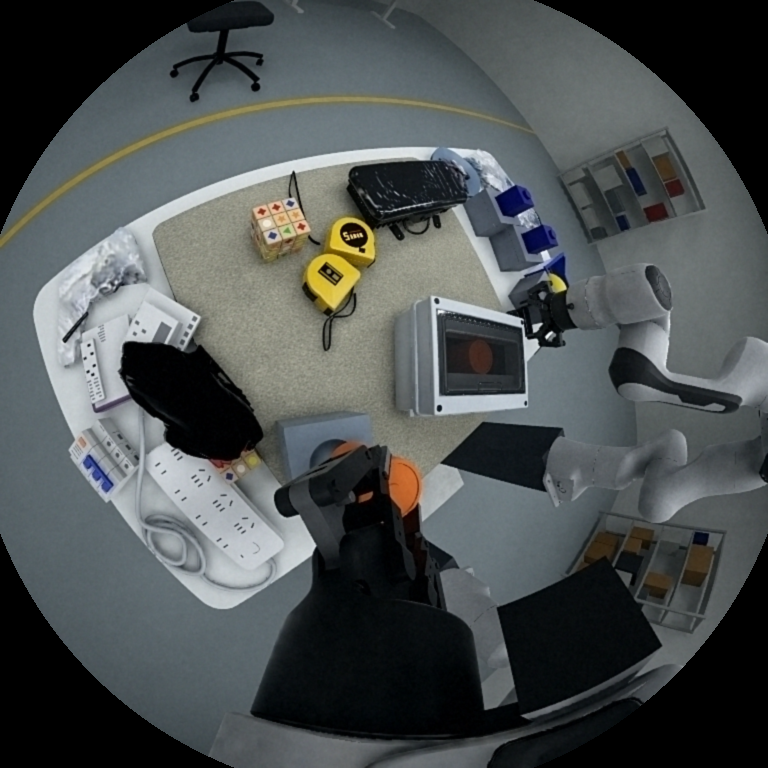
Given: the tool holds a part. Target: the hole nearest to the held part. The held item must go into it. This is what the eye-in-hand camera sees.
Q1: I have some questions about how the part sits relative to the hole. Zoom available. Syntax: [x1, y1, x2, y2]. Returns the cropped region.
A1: [300, 400, 450, 550]
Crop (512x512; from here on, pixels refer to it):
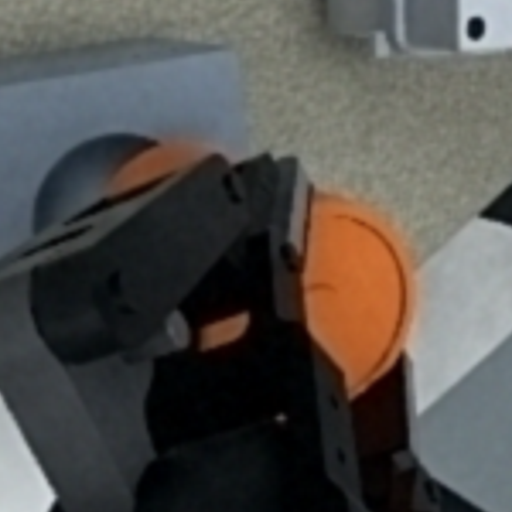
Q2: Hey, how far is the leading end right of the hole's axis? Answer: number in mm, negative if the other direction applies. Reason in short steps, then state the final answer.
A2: Leading end at (179, 226), hole at (118, 220)
Gap along the axis ≈ 26.7 mm
Pushed straight in, it lands at (147, 206)
Its miss has a component of 29.5 px right
Scale that way ≈ 3.17 px/mm
Offset = 29.5 / 3.17 = 9.3 mm
Answer: 9.3
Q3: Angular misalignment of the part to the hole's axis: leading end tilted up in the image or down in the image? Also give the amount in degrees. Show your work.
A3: Leading end at (179, 226)
50 mm back along its center line: (254, 275)
If it were straight, that would be at (258, 274)
The difference has a component of 0.2 px down in the image
At about 4.08 px/mm, that's 0.2 / 4.08 = 0.0 mm
Its back end leans asin(0.0 / 50) = 0° that way
Answer: 0°
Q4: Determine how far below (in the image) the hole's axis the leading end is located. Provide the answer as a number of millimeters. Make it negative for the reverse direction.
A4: -3.4
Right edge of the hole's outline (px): (200, 212)
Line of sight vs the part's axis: 24°
